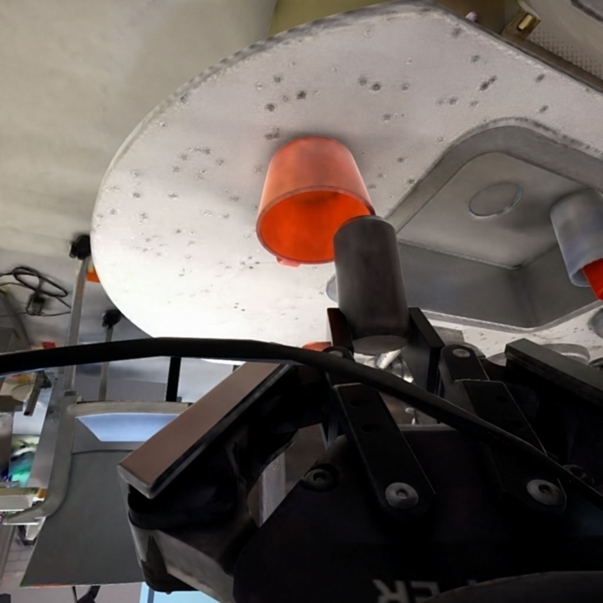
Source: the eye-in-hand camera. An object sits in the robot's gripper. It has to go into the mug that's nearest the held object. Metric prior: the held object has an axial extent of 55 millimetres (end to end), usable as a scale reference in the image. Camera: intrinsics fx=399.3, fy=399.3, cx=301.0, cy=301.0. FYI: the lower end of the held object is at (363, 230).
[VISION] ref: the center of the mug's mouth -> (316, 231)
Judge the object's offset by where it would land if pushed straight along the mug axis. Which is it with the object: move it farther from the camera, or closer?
Move it farther from the camera, 3.6 mm.
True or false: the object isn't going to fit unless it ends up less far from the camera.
False
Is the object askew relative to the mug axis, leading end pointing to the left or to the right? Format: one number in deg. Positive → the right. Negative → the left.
1
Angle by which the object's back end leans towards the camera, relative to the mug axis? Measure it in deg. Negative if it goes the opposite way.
-4
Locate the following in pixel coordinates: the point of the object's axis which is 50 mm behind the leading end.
(375, 334)
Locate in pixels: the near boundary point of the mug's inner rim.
(309, 191)
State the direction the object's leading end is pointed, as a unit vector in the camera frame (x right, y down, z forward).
[-0.03, -0.91, 0.42]
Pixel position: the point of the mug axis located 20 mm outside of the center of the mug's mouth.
(318, 266)
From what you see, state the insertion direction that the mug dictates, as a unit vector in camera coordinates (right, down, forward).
[-0.04, -0.88, 0.48]
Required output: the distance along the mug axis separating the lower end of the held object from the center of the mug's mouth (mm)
5.9 mm
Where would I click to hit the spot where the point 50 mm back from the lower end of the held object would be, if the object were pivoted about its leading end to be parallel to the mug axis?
(377, 331)
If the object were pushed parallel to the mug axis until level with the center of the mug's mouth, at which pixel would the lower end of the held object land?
(361, 220)
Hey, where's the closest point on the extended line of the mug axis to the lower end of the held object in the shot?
(317, 241)
